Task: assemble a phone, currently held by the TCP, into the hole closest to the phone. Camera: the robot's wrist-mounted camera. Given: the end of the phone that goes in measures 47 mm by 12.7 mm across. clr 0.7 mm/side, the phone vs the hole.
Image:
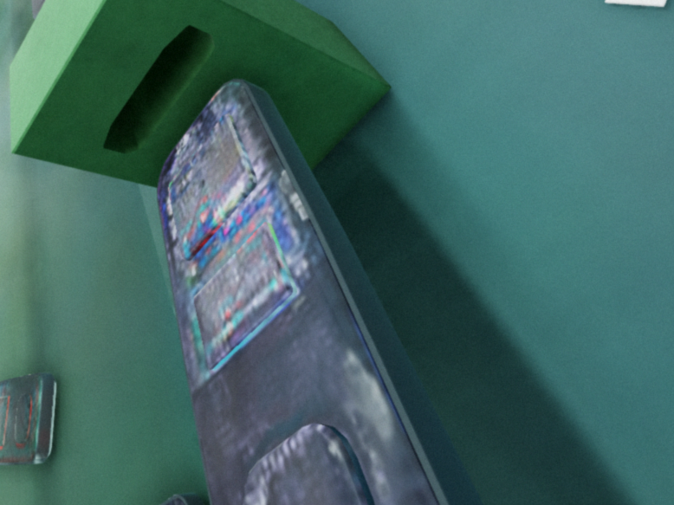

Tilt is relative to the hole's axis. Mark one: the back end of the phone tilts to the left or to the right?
left
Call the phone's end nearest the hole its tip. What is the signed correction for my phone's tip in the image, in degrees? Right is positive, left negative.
-4°
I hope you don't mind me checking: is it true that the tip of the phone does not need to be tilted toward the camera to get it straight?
No
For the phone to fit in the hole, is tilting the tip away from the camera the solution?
No
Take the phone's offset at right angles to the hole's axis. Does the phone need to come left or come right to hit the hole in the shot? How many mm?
Left, 9.4 mm
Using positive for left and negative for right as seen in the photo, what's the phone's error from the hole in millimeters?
-9.4 mm
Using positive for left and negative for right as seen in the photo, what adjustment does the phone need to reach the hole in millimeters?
+9.4 mm
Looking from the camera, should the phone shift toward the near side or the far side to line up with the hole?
Near side
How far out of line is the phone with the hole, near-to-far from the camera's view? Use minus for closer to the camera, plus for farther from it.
+11.6 mm
